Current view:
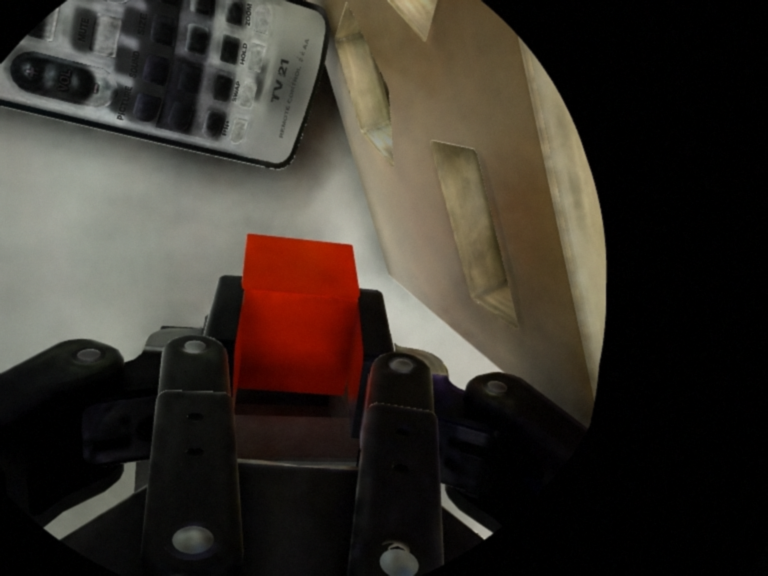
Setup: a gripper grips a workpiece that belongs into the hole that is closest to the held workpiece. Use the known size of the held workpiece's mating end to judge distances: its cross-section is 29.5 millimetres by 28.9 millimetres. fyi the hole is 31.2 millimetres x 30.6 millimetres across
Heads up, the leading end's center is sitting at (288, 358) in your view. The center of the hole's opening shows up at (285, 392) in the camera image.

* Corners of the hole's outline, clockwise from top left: (227, 370), (331, 374), (350, 418), (230, 414)
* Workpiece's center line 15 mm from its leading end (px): (295, 313)
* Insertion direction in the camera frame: [-0.13, 0.97, 0.23]
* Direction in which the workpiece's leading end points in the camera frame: [-0.18, 0.85, 0.49]

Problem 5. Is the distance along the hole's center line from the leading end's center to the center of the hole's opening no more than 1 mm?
No
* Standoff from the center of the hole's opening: 8.9 mm
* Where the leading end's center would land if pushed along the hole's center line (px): (285, 389)

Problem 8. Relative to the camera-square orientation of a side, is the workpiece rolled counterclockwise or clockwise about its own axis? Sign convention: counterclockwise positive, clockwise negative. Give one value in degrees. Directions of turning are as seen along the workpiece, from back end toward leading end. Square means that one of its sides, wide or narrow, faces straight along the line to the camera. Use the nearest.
5

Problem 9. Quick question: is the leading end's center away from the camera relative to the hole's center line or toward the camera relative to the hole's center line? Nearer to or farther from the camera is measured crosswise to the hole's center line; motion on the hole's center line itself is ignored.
Away

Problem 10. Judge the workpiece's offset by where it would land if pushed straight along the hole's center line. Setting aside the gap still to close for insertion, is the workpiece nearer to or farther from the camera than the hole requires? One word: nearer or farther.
farther

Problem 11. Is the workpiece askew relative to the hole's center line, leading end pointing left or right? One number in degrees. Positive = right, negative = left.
-2

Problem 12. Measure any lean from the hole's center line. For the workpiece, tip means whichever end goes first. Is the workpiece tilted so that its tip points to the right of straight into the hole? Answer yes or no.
no

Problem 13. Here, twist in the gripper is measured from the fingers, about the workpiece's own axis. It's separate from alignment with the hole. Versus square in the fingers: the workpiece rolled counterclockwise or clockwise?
Counterclockwise

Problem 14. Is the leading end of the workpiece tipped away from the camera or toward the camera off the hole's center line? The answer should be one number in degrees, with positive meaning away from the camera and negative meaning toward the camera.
17

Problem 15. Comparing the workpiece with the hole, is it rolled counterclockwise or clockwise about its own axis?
Clockwise
